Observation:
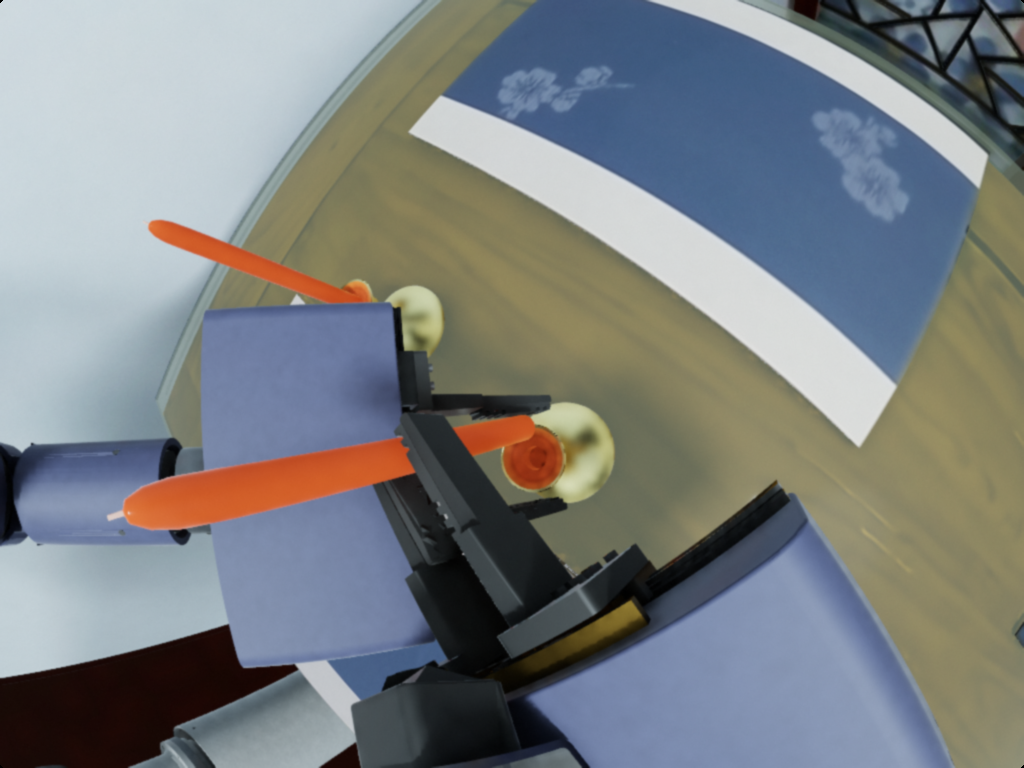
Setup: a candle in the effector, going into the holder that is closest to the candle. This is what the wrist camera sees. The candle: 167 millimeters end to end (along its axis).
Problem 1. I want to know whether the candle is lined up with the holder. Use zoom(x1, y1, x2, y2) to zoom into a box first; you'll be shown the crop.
zoom(430, 330, 610, 510)
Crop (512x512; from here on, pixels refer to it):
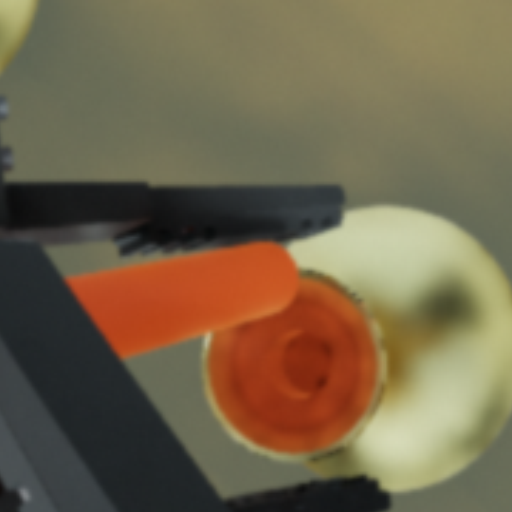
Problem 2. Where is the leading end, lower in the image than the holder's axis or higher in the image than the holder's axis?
Higher
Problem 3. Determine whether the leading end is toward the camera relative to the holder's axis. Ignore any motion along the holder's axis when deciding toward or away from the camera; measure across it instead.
Yes
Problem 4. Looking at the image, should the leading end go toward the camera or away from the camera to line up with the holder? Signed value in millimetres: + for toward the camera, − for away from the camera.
-5
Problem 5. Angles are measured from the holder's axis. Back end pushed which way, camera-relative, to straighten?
Toward the camera.
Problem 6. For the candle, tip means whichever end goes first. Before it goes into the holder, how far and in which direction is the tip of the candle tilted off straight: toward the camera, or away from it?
7° toward the camera
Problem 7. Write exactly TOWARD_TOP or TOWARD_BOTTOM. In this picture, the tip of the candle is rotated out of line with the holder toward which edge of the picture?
TOWARD_TOP
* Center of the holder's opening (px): (290,365)
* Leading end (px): (268,277)
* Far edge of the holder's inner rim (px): (210,369)
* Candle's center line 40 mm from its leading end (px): (139,308)
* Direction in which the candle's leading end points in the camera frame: [0.45, -0.02, 0.89]
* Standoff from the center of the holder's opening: 25 mm
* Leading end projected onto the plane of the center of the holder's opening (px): (313,278)
